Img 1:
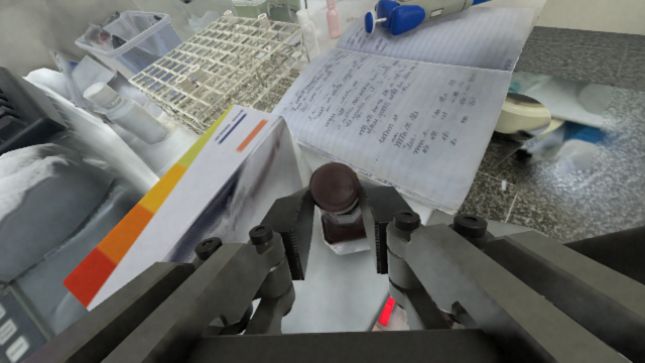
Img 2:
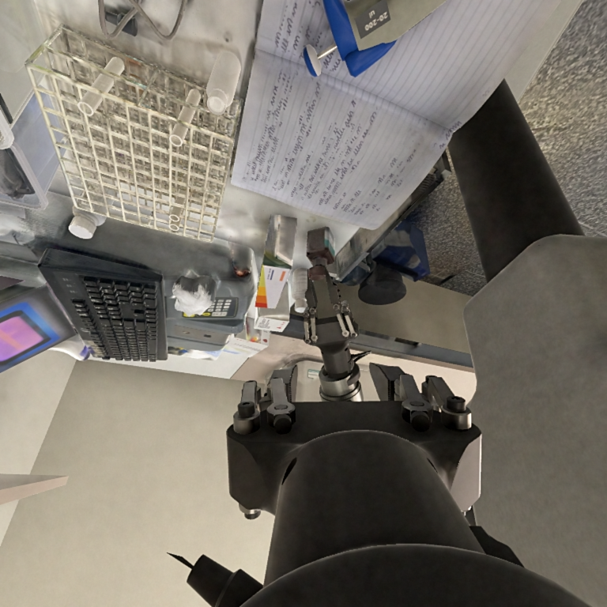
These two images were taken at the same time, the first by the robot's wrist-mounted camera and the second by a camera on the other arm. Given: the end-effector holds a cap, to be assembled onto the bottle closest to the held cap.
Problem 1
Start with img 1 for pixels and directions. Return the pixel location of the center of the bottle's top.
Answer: x=343, y=200
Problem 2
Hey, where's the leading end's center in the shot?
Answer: x=336, y=191
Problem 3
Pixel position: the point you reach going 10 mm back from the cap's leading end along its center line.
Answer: x=334, y=187
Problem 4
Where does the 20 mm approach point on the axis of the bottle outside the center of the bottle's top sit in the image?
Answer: x=339, y=185
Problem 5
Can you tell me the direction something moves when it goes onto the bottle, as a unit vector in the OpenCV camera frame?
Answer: [0.20, 0.48, 0.86]
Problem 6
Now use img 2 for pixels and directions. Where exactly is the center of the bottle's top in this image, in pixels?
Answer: x=319, y=268
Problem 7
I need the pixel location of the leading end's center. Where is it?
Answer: x=316, y=268
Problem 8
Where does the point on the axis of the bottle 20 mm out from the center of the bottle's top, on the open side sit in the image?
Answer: x=319, y=278
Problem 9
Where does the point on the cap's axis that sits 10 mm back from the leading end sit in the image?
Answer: x=317, y=274
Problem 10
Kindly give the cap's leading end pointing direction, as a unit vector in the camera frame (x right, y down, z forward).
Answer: [-0.08, -0.96, 0.26]
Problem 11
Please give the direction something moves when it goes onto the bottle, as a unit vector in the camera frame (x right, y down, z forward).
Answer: [0.04, -0.88, 0.47]
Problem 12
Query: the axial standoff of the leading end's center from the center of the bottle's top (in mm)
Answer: 4
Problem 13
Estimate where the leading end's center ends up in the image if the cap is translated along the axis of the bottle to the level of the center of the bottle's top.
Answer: x=316, y=266
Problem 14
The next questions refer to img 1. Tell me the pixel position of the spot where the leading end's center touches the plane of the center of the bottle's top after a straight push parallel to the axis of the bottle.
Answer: x=336, y=194
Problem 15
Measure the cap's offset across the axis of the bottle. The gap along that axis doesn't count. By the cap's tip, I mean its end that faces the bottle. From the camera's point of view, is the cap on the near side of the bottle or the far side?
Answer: The far side.
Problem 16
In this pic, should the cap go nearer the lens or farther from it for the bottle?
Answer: Nearer
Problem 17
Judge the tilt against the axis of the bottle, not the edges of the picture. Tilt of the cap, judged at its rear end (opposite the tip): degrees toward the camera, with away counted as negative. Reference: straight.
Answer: 15°
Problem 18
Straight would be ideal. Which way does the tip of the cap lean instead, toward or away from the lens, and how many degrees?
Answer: Away from the lens, 15°
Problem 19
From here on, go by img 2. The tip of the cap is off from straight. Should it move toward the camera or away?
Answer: away
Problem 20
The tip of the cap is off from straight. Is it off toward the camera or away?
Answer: toward
